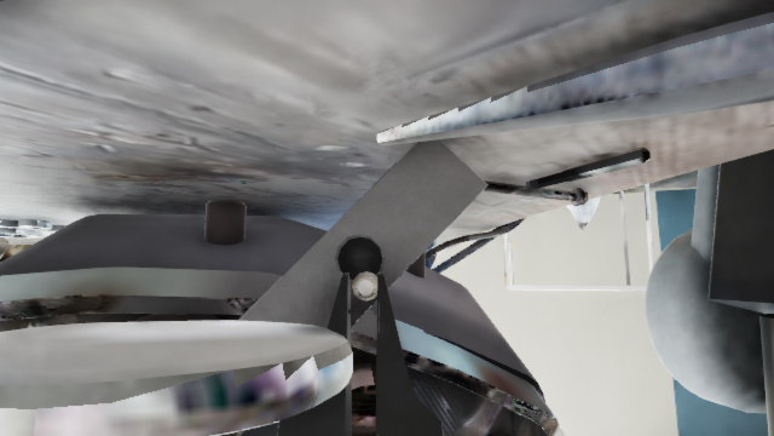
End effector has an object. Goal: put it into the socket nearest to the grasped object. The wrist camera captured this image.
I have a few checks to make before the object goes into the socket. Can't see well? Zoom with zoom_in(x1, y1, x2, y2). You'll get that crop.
zoom_in(300, 240, 460, 400)
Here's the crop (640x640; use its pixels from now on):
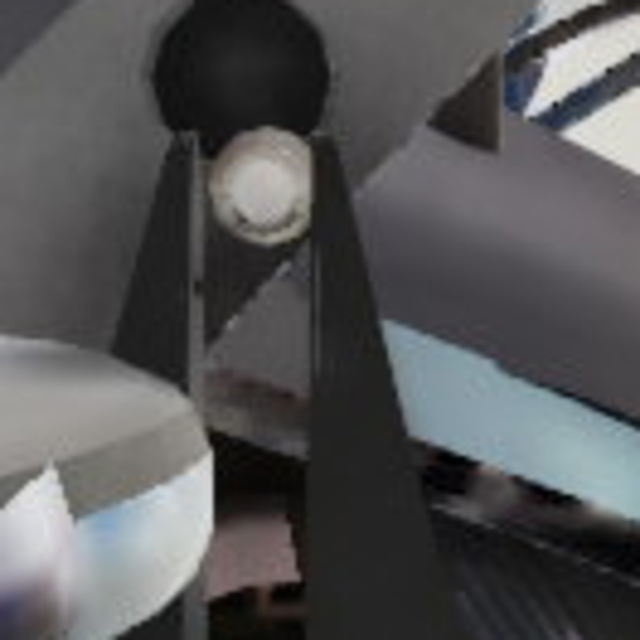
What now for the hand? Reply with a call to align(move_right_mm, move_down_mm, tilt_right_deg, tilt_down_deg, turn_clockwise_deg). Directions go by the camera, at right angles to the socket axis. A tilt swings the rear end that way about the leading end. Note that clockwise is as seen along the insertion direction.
align(-2.1, -7.3, 0, 1, 0)
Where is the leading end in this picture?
(268, 184)
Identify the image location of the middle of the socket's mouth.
(237, 74)
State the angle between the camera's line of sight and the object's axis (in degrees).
2 degrees
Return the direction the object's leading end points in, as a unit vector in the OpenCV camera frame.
[-0.03, 0.13, 0.99]
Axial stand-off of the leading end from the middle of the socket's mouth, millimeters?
Can't tell exactly when looking along the axis: roughly 0 to 8 mm. A side view would help.
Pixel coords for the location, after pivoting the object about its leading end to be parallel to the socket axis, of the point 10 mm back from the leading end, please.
(265, 190)
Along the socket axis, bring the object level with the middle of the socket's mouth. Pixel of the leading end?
(269, 183)
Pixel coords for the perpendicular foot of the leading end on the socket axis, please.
(236, 73)
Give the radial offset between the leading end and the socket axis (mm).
7.6 mm
